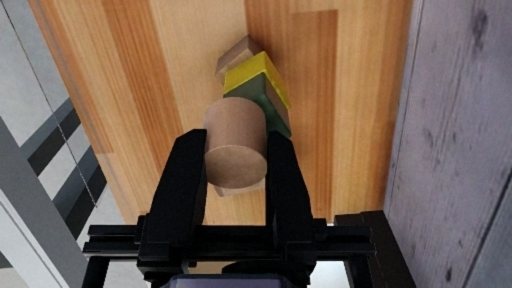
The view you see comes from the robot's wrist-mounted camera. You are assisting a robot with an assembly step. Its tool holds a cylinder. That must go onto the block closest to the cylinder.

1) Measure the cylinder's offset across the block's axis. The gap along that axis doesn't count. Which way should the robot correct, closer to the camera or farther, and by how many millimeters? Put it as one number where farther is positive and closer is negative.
+7.4 mm
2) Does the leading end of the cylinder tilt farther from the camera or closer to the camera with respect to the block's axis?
Closer
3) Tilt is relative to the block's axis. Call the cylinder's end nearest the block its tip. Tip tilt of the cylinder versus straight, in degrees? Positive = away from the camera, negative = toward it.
-13°
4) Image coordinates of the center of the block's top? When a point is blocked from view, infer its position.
[256, 129]
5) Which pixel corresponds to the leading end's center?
[234, 120]
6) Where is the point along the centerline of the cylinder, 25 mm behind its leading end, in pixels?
[233, 162]
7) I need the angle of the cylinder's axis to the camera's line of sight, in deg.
44°
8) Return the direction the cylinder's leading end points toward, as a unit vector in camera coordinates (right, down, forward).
[-0.02, -0.74, 0.67]
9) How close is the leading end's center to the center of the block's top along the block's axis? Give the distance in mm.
4.7 mm
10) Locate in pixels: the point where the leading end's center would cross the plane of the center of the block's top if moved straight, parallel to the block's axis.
[235, 115]
